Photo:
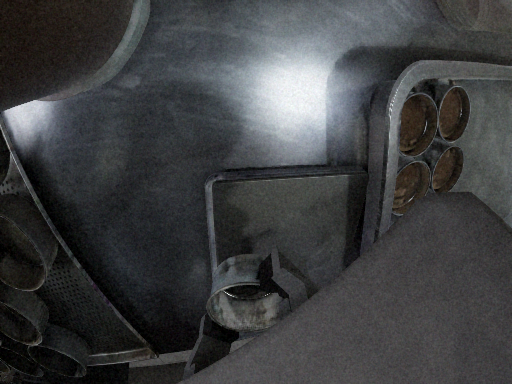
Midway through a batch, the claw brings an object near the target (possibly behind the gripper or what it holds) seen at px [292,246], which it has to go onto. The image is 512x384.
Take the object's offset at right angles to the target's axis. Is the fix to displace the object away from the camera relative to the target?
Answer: Yes
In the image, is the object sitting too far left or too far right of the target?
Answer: Left
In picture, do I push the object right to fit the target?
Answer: Yes
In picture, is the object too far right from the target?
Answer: No
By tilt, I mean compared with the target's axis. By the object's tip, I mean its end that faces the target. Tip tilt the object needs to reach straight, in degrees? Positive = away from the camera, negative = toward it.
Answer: -4°
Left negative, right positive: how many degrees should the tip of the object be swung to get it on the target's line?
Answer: -10°
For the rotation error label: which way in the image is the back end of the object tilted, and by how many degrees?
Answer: Left, 10°
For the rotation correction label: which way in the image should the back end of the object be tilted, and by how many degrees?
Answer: Right, 10°
